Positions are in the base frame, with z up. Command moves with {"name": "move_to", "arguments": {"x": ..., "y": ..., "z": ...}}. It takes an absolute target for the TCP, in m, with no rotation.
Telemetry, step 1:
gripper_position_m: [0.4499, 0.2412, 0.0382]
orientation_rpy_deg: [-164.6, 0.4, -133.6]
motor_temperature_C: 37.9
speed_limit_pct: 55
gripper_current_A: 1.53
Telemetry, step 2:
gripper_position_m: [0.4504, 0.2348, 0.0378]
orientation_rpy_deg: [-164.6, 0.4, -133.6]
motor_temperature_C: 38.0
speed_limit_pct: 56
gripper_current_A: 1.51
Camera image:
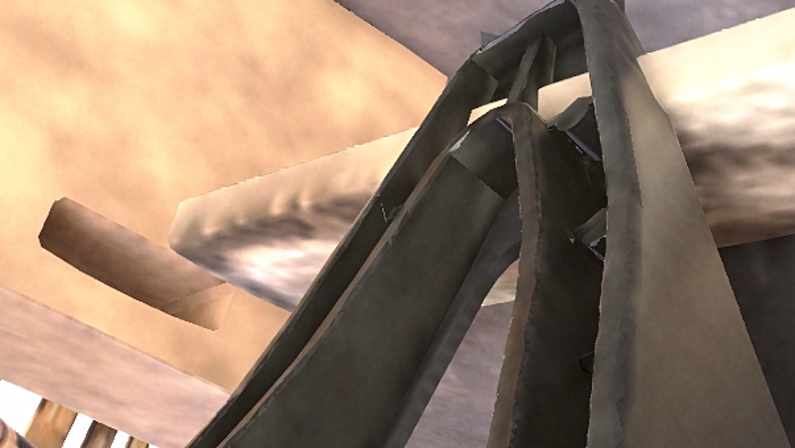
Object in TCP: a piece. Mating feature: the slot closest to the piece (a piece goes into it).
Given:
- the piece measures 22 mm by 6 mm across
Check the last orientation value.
[-164.6, 0.4, -133.6]

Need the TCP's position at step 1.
[0.4499, 0.2412, 0.0382]

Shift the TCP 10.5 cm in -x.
{"name": "move_to", "arguments": {"x": 0.3454, "y": 0.2348, "z": 0.0378}}
